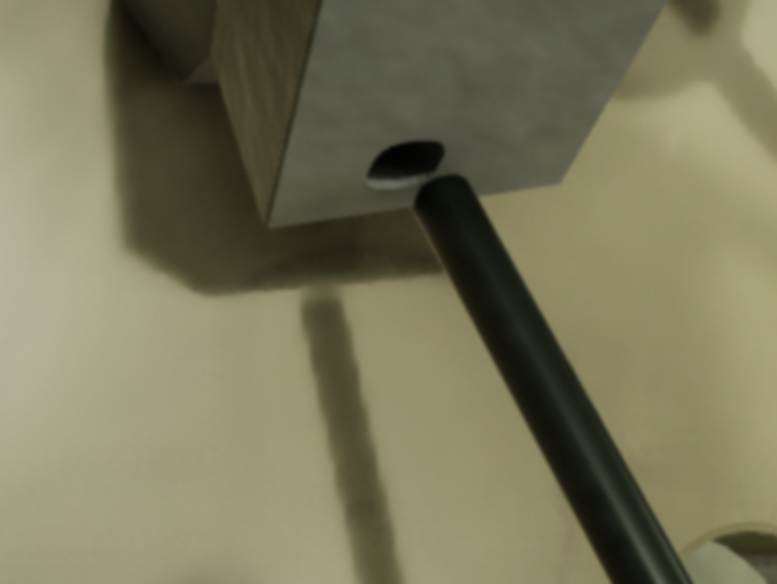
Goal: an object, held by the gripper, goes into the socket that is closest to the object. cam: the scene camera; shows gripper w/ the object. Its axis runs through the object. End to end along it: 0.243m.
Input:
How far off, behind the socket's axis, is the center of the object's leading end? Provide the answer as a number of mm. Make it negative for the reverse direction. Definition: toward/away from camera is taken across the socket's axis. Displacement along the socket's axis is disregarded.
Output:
3.9
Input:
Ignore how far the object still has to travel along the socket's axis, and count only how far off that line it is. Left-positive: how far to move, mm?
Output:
2.7 mm
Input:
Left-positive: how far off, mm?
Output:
-2.7 mm
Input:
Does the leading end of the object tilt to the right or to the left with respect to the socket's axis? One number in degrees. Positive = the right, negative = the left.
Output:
-5.6
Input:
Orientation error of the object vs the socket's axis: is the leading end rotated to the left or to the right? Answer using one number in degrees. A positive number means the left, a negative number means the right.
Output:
5.6
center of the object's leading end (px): [436, 187]
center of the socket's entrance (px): [405, 165]
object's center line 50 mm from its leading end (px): [624, 532]
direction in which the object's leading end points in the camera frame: [-0.40, -0.80, 0.45]
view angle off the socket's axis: 58.9°
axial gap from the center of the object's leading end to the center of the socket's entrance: 2.7 mm
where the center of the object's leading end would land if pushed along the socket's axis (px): [429, 171]
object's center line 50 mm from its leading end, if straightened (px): [583, 548]
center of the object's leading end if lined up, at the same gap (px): [411, 181]
